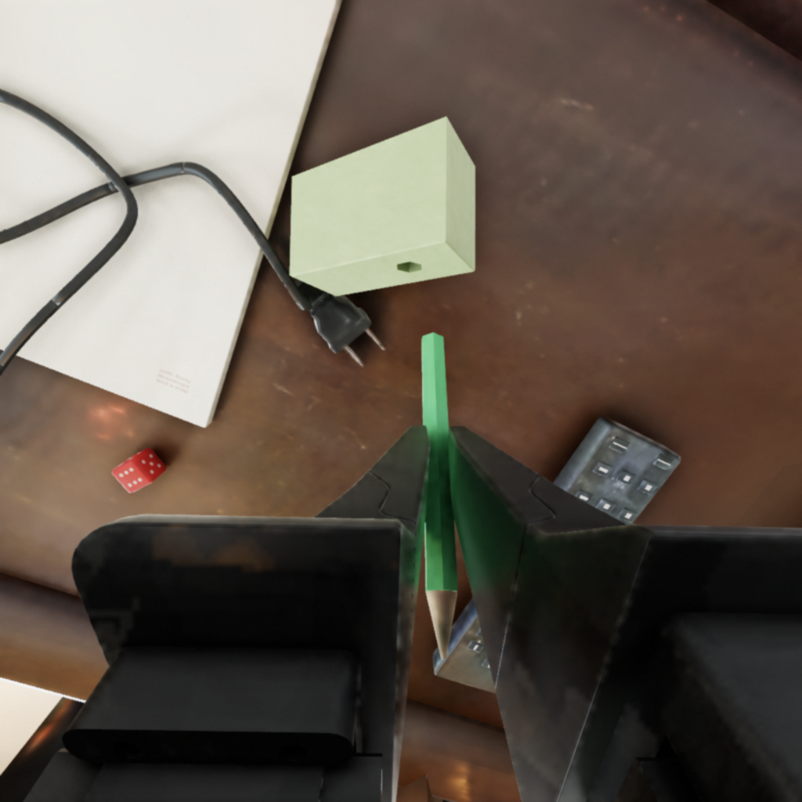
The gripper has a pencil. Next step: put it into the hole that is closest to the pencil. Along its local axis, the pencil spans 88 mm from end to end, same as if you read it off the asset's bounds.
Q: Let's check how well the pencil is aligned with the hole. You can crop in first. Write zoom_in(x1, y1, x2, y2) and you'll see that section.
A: zoom_in(330, 210, 530, 410)
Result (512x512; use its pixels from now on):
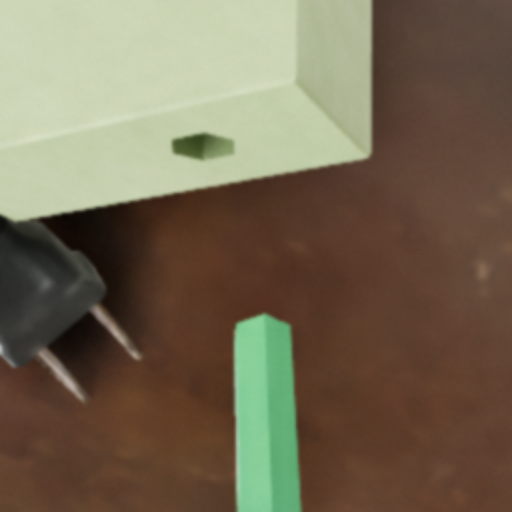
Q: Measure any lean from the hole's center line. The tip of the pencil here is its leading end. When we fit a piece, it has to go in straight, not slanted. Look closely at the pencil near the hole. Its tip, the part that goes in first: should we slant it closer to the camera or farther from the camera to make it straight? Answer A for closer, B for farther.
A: A
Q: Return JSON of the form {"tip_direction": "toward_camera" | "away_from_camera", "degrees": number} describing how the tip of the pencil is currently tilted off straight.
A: {"tip_direction": "away_from_camera", "degrees": 31}
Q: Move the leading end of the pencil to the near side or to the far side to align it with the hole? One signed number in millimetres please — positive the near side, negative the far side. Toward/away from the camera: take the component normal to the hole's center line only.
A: 9.5
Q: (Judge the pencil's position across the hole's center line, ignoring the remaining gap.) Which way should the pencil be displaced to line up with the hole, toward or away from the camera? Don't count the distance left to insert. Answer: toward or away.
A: toward
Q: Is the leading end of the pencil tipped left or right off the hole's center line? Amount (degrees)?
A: 1 deg left
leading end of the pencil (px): x=262, y=334
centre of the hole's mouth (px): x=203, y=147
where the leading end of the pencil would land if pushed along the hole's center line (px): x=263, y=174
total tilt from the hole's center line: 31 deg
